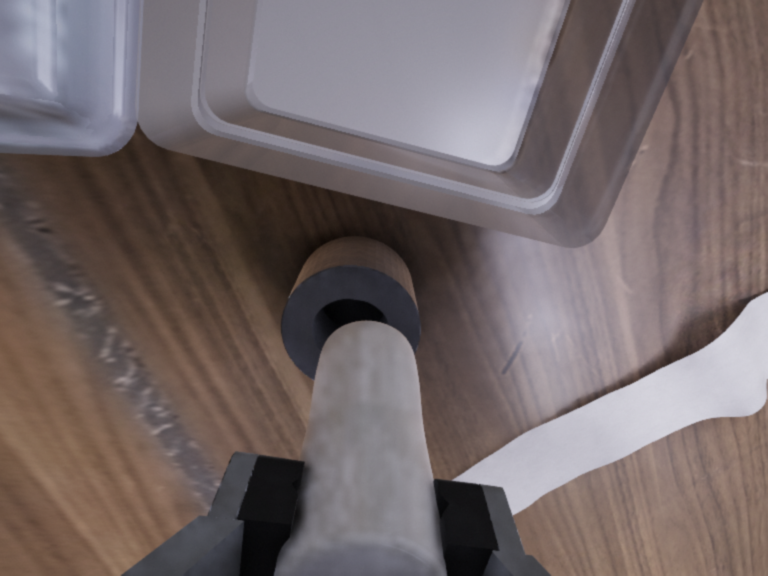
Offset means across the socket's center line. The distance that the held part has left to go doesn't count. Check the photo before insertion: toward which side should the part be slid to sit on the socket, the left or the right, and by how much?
The left, 6.9 mm
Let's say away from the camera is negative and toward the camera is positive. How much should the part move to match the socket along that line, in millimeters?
-8.8 mm
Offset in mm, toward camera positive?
8.8 mm
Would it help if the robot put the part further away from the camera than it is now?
Yes
